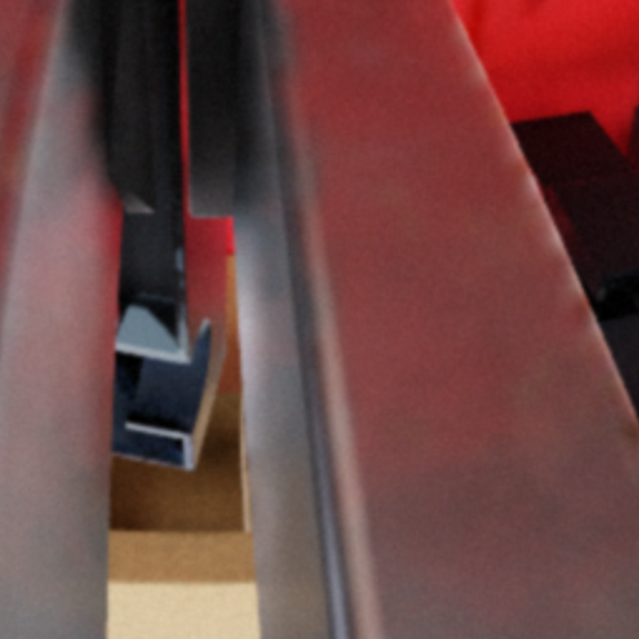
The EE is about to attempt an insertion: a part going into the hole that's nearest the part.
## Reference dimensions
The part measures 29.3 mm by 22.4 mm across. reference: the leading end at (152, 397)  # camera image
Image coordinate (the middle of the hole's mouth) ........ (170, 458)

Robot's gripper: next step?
Tilt the part's tail end 4° away from the camera, pivoting on its leading end. Roll it 12° counterclockwise, as seen from its tail end. Shift the part 2.4 mm right and 6.7 mm towards the camera. Then guide it straight in.
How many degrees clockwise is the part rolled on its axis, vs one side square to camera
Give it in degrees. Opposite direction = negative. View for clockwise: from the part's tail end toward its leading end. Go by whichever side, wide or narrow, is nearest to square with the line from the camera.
+19
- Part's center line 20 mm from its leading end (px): (146, 336)
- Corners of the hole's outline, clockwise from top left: (104, 390), (241, 392), (249, 531), (89, 529)
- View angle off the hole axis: 34°
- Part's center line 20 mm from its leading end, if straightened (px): (146, 329)
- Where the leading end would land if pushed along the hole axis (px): (156, 432)
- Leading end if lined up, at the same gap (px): (168, 424)
